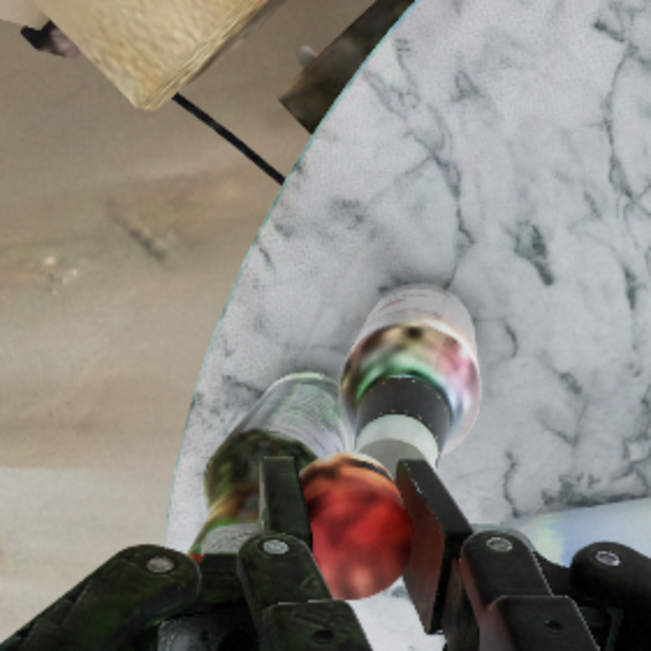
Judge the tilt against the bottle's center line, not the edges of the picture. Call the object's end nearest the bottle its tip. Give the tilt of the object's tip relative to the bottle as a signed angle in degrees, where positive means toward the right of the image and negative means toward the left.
-17°
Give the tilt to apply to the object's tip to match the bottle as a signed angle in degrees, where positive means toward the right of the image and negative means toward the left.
+17°
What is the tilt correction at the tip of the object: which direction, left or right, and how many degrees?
Right, 17°
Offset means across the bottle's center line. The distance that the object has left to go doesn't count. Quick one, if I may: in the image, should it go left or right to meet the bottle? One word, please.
right
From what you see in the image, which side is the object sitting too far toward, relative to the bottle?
The left
